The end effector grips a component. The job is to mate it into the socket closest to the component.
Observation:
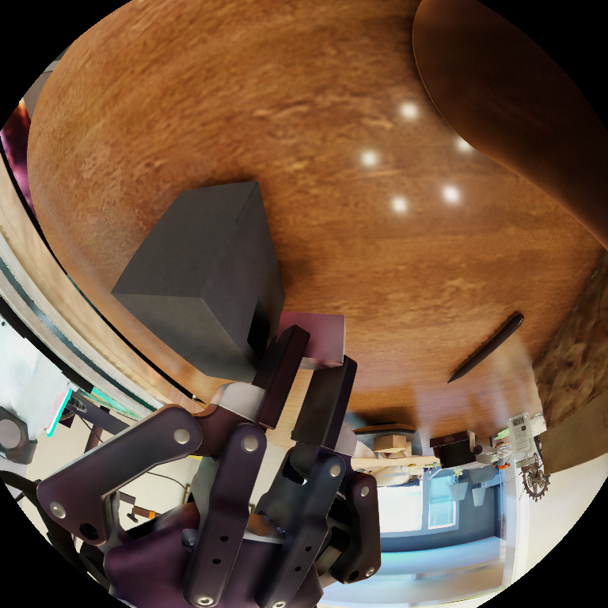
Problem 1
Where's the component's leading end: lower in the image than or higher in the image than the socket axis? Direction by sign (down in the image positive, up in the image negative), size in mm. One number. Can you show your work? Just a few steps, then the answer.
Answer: Leading end at x=283, y=341, socket at x=260, y=332
Gap along the axis ≈ 8.3 mm
Pushed straight in, it lands at x=265, y=339
Its miss has a component of 7.1 px down in the image
Scale that way ≈ 2.33 px/mm
Offset = 7.1 / 2.33 = 3.0 mm
So: 3.0

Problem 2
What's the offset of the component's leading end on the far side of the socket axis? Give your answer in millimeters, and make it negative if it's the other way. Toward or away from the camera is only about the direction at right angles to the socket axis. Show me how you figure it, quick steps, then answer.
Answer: Leading end at x=283, y=341, socket at x=260, y=332
Gap along the axis ≈ 8.3 mm
Pushed straight in, it lands at x=265, y=339
Its miss has a component of 5.3 px farther from the camera
Scale that way ≈ 0.68 px/mm
Offset = 5.3 / 0.68 = 7.8 mm
So: 7.8

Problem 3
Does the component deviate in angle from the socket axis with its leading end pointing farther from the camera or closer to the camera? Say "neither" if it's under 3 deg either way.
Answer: neither
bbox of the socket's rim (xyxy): [246, 295, 270, 364]
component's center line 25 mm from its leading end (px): x=341, y=345
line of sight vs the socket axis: 72 deg
